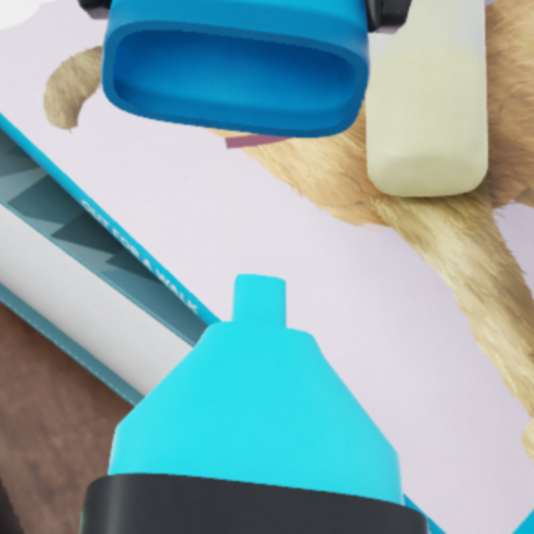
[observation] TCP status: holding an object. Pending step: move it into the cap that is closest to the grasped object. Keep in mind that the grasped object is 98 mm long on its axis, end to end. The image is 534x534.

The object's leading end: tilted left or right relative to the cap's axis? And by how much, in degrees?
0°
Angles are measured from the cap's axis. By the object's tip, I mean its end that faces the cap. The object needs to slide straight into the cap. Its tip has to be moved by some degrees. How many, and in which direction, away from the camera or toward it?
2 degrees, away from the camera.
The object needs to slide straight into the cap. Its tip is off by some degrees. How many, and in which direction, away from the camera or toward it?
2 degrees, toward the camera.
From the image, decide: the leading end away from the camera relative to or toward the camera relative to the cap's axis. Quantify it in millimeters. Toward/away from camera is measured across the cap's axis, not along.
away, 0.4 mm
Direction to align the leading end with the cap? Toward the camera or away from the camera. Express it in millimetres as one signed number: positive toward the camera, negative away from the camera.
+0.4
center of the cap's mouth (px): (233, 81)
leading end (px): (260, 275)
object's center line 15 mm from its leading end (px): (255, 416)
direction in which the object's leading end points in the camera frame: [0.06, -0.80, 0.59]
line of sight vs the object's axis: 51°
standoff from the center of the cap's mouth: 25.5 mm
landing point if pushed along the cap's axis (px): (267, 85)
